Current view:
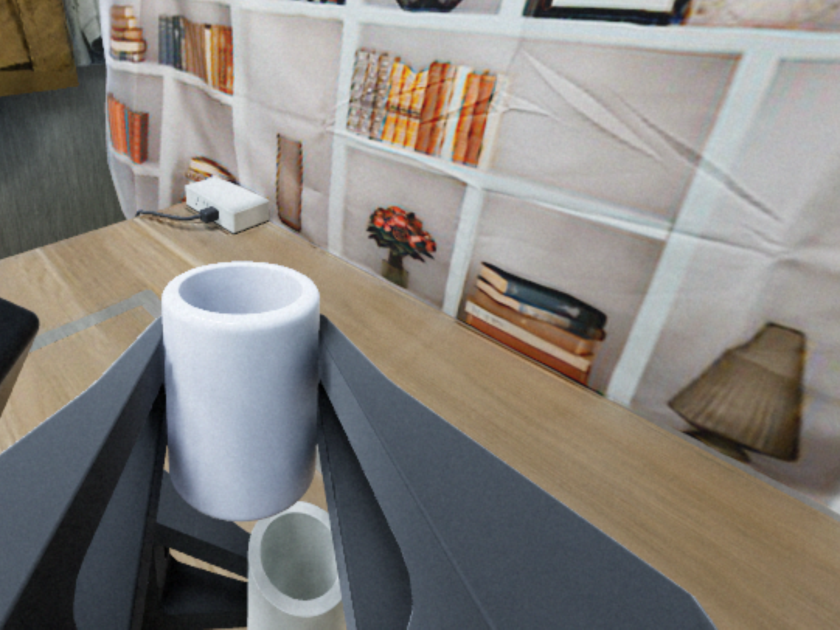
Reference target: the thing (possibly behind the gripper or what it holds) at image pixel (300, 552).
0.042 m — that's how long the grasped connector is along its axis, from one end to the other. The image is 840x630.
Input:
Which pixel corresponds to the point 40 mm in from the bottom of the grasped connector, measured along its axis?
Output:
(240, 296)
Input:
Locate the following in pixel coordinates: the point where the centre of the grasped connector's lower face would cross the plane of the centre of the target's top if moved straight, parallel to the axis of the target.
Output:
(243, 543)
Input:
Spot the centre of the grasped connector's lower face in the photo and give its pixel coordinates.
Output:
(242, 460)
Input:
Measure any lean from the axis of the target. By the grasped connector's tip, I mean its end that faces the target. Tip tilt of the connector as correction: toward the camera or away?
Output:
As correction, the tip should be tilted 12° away from the camera.
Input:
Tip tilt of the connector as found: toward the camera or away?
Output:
As found, the tip is tilted 12° toward the camera.
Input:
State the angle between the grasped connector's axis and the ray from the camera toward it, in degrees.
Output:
49°
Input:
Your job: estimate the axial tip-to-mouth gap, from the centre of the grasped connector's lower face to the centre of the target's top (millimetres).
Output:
30 mm
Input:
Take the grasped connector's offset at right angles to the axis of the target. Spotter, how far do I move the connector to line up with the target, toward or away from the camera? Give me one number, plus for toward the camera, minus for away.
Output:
+1 mm
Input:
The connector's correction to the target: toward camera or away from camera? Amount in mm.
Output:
Toward camera, 1 mm.
